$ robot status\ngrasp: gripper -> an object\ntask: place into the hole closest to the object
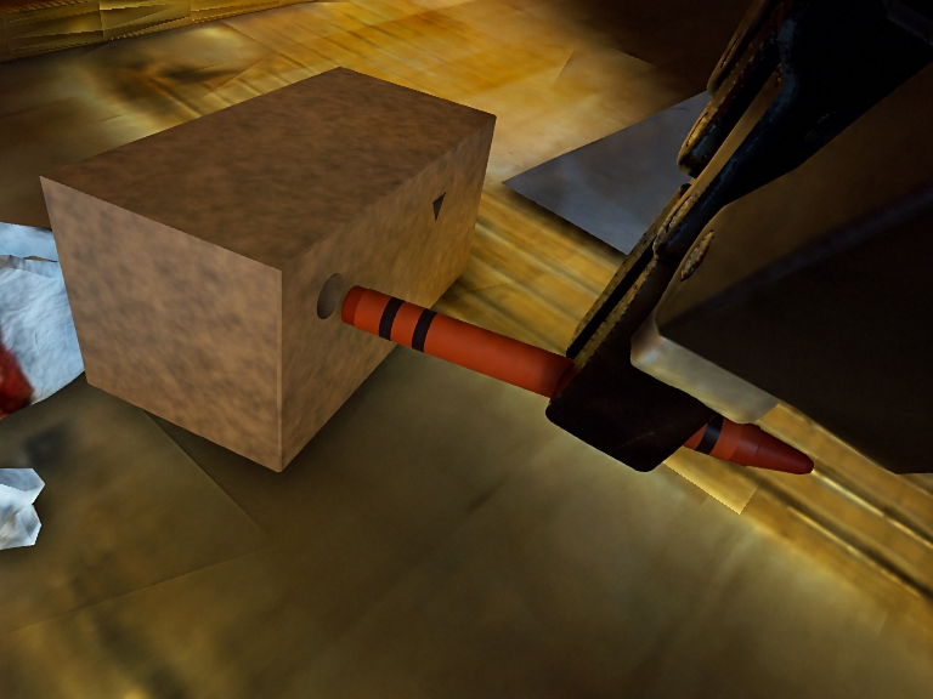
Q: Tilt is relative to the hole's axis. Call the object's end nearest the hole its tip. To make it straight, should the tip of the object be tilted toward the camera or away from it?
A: The tip should be tilted 4° away from the camera.

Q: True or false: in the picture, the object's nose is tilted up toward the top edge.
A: False

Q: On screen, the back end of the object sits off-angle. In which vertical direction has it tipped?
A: Up

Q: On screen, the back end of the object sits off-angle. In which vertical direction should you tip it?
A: Down
